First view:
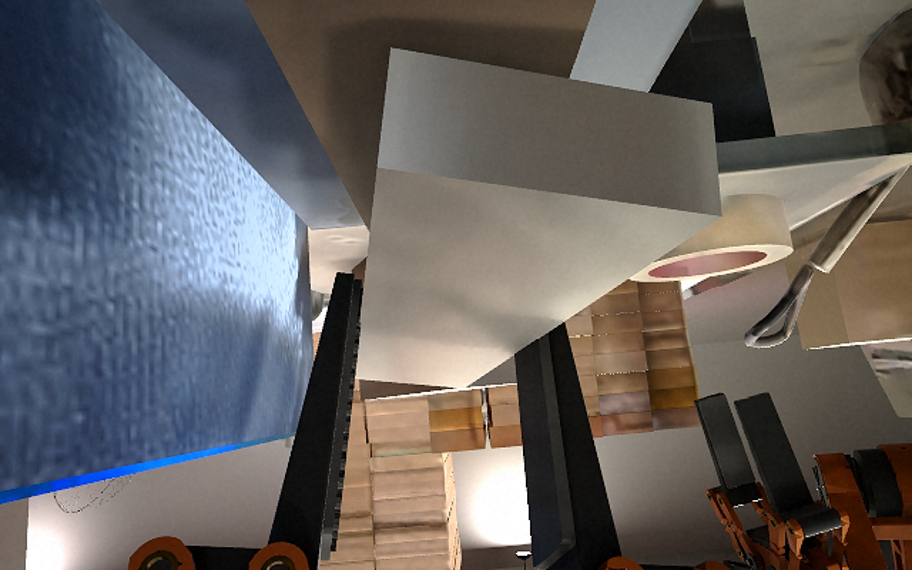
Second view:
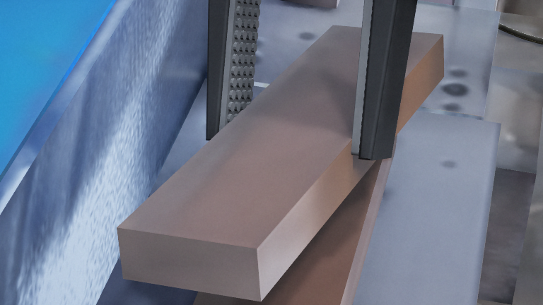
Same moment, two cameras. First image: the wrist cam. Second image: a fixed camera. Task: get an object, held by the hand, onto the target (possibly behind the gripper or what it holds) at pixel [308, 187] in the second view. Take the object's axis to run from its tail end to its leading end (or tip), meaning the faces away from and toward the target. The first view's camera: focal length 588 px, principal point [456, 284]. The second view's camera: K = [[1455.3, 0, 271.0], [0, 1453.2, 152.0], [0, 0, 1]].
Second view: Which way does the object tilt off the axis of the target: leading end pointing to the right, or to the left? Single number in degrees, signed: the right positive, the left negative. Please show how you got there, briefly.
Leading end at [304, 164]
10 mm back along its center line: [302, 138]
If it were straight, that would be at [306, 140]
The difference has a component of 3.8 px to the left
At about 2.96 px/mm, that's 3.8 / 2.96 = 1.3 mm
Its tail end leans asin(1.3 / 10) = 7° that way, so its leading end points to the right
=> 7

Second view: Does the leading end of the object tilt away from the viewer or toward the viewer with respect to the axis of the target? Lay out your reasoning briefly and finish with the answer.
If it were straight, the object would be seen about 56° from end-on
It's seen about 65° from end-on
Its tail end leans 65 - 56 = 9° away from the viewer, so its leading end points toward the viewer
=> Toward

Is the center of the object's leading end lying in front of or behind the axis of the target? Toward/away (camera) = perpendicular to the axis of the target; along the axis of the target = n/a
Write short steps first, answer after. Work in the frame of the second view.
The second view: leading end at [304, 164], target at [308, 187]
The first view: leading end at [448, 276], target at [443, 201]
Let g be the gap along the axis, d the offset away from the second view's camera, and s the offset to the right in the second view
s ≈ -2.2 mm
In the second view it looks 7.7 mm out along the axis: 0.82 g + 0.57 d = 7.7
In the first view it looks 20.5 mm out along the axis: 0.95 g - 0.32 d - 0.05 s = 20.5
Solving: g = 17.5 mm, d = -11.7 mm
=> In front

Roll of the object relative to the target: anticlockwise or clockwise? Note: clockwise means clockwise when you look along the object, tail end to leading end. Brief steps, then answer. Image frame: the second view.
Across its leading end, its midline runs from [244, 157] to [366, 172]
Matched to the target, that would run from [240, 162] to [369, 167]
So it's rolled about 11° clockwise
=> Clockwise

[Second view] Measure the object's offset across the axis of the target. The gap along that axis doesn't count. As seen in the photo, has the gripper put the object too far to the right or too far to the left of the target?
It has put it too far to the left.

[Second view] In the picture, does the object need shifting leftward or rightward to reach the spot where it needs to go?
It needs shifting rightward.
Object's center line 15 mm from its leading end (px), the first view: [444, 330]
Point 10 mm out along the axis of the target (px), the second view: [310, 164]
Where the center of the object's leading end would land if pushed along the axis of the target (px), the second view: [300, 206]
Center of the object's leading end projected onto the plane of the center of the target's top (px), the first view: [442, 215]

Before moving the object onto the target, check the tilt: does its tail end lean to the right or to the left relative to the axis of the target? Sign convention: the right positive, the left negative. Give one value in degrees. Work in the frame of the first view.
-9

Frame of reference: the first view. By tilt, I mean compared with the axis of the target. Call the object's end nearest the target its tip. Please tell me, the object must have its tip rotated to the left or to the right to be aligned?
To the left.

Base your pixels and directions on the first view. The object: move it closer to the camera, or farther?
Closer

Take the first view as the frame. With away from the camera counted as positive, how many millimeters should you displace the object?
-12.0 mm
